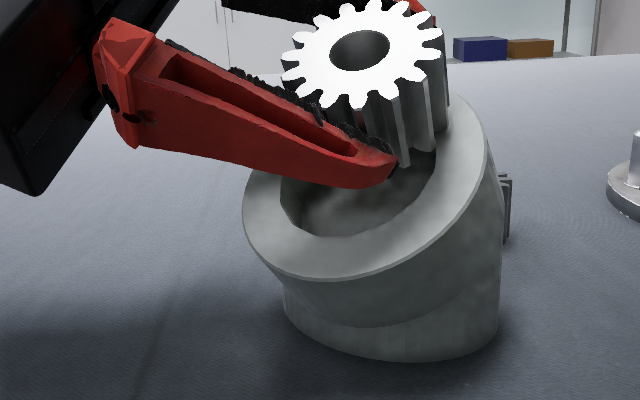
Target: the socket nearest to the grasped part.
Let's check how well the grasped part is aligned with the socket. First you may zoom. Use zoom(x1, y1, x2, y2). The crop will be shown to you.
zoom(220, 0, 540, 320)
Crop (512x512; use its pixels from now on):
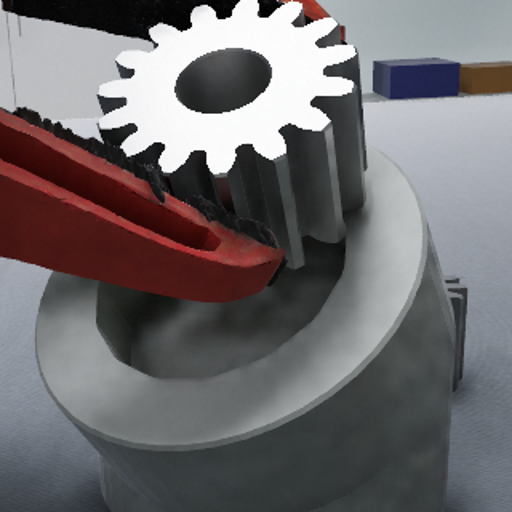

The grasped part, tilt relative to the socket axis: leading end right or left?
Left

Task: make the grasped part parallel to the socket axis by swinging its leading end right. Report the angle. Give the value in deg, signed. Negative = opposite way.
9

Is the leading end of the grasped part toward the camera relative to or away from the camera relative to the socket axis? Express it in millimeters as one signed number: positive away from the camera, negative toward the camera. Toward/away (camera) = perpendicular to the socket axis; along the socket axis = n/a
8

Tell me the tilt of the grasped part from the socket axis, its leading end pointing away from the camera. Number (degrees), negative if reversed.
7

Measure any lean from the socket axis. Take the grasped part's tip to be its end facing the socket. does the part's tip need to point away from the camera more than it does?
no

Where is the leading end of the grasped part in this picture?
[247, 190]

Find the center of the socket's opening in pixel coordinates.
[215, 268]

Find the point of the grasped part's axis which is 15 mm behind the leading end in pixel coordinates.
[233, 128]

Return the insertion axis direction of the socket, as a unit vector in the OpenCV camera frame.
[0.40, 0.61, 0.69]

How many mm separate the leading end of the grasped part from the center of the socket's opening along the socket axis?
6 mm

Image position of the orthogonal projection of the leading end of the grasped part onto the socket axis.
[203, 248]

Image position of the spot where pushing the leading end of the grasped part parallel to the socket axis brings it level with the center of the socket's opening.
[257, 211]
